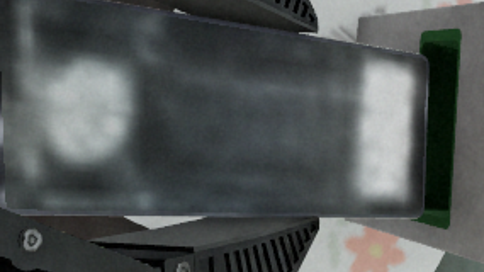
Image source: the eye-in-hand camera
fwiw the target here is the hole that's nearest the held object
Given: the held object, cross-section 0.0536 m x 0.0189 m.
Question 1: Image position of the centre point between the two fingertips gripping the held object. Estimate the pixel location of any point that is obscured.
[279, 125]

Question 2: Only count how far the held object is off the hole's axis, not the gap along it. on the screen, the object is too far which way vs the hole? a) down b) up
a

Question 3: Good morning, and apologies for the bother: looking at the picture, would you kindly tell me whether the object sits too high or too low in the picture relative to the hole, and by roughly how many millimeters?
Too low, by 3.6 mm

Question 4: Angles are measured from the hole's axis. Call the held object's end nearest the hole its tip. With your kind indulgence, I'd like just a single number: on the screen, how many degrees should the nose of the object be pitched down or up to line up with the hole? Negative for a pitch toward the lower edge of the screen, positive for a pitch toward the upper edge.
-2°

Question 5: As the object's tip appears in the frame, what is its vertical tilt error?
Tip tilted up

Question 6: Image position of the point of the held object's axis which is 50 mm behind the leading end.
[262, 123]

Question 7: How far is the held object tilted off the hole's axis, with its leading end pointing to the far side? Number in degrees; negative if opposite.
-8

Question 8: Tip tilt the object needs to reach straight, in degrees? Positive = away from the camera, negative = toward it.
+8°

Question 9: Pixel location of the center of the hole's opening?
[434, 129]

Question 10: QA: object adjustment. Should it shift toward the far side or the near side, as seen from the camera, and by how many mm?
Near side, 3.5 mm

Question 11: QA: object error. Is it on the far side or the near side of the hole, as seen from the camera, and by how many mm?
Far side, 3.5 mm

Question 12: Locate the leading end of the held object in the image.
[417, 137]

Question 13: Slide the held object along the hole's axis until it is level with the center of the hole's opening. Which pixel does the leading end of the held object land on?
[428, 138]
